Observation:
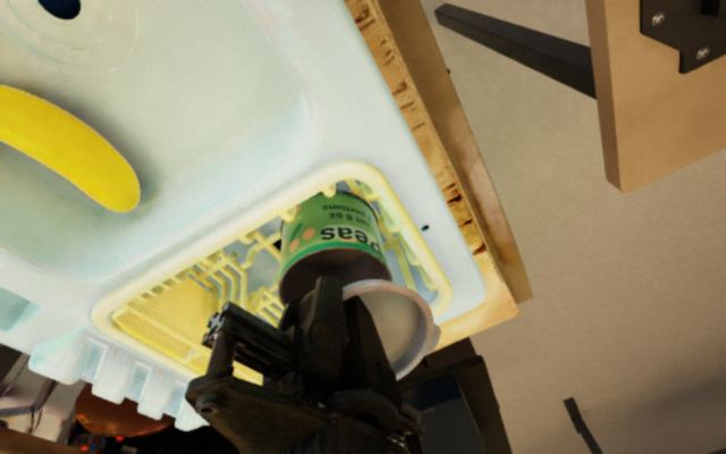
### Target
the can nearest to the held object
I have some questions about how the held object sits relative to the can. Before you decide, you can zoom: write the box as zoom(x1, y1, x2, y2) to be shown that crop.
zoom(220, 200, 460, 440)
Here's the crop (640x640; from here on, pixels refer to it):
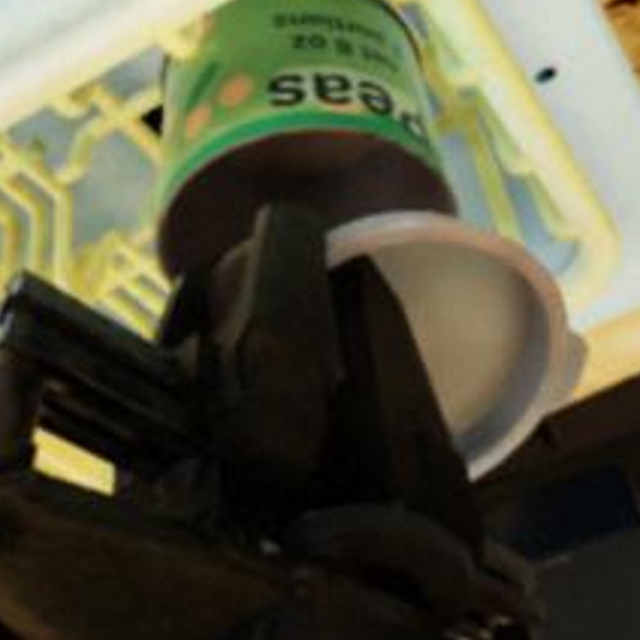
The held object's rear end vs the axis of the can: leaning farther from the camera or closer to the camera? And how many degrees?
12.3° closer
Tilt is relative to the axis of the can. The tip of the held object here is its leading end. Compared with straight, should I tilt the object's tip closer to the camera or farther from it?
Closer to the camera.
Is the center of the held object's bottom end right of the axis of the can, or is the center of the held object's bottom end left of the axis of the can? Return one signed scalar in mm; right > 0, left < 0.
+12.5
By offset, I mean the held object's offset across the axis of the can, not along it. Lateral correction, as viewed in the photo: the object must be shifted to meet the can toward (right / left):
Left
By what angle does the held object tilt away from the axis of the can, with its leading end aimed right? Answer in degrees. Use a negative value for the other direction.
-7.7
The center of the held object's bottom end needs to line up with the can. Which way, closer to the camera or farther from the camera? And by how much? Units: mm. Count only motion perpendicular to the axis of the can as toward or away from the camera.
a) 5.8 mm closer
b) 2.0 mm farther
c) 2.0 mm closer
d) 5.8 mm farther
c
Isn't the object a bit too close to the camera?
No
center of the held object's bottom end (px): (387, 342)
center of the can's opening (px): (309, 240)
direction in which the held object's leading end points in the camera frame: [-0.25, -0.40, 0.88]
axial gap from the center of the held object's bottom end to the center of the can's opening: 26.6 mm
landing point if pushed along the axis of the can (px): (369, 238)
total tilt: 14.5°
